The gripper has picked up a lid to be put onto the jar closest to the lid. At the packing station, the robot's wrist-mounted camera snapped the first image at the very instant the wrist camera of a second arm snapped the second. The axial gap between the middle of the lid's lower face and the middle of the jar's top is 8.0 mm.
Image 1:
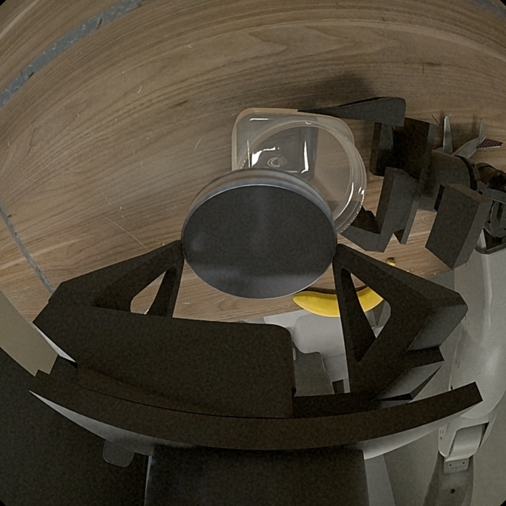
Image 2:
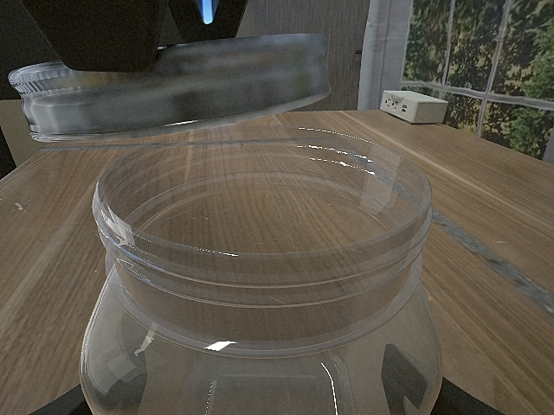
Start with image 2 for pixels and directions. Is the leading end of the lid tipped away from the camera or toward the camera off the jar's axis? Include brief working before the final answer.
Leading end at (193, 107)
10 mm back along its center line: (185, 73)
If it were straight, that would be at (189, 73)
The difference has a component of 0.4 px away from the camera
At about 0.47 px/mm, that's 0.4 / 0.47 = 0.9 mm
Its rear end leans asin(0.9 / 10) = 5° that way, so its leading end points toward the camera
Answer: toward
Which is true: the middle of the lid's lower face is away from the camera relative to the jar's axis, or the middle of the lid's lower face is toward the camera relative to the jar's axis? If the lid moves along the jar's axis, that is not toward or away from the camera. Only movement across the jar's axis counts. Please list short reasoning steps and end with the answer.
Image 2: leading end at (193, 107), jar at (266, 162)
Image 1: leading end at (259, 235), jar at (304, 192)
Let g be the gap along the axis, d the offset away from image 2's camera, and s the offset to the right in image 2
s ≈ -19.5 mm
In image 2 it looks 17.0 mm out along the axis: 0.94 g + 0.35 d + 0.04 s = 17.0
In image 1 it looks -35.1 mm across the axis (right is positive): -0.9 d + 0.43 s = -35.1
Solving: g = 7.9 mm, d = 29.7 mm
Answer: away
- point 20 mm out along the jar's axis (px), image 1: (313, 207)
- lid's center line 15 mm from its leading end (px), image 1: (258, 253)
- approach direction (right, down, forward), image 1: [-0.04, -0.59, 0.81]
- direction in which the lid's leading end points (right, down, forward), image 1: [0.03, -0.69, 0.72]
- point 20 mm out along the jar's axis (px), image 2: (266, 79)
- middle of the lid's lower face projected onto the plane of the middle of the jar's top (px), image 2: (195, 132)
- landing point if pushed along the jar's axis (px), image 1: (258, 228)
